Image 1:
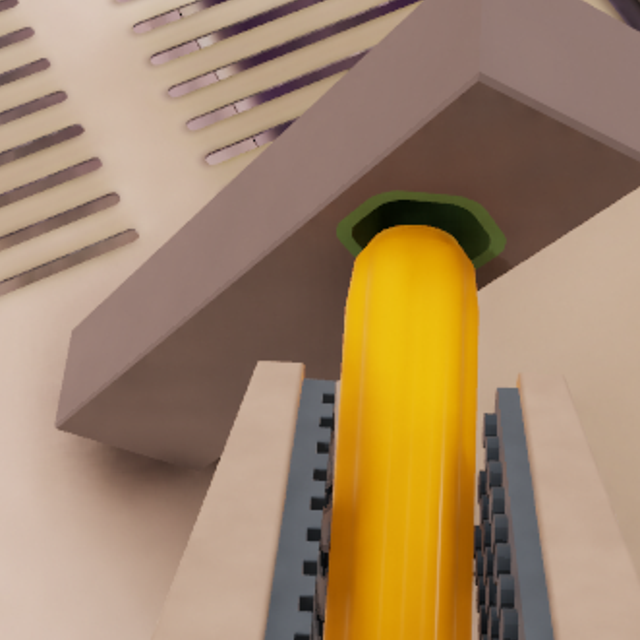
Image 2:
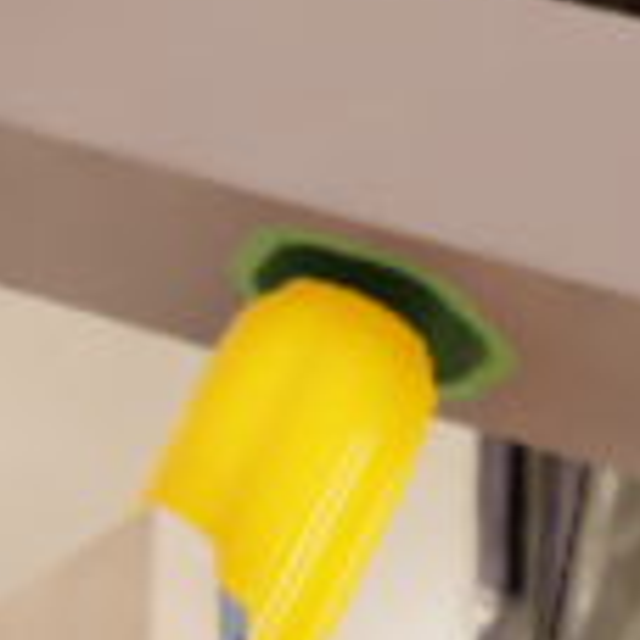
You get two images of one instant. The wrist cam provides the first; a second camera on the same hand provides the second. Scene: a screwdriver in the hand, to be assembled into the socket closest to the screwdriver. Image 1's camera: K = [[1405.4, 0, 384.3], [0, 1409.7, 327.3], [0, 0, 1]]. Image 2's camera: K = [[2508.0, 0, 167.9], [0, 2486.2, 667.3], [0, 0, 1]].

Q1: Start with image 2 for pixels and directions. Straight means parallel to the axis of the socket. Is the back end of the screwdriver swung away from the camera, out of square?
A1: Yes
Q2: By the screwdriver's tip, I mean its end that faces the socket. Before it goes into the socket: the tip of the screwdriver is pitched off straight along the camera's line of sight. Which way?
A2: Toward the lens
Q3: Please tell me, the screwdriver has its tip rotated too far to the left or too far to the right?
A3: Too far to the right.
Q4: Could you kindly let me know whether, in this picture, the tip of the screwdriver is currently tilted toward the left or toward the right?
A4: The tip is tilted toward the right.
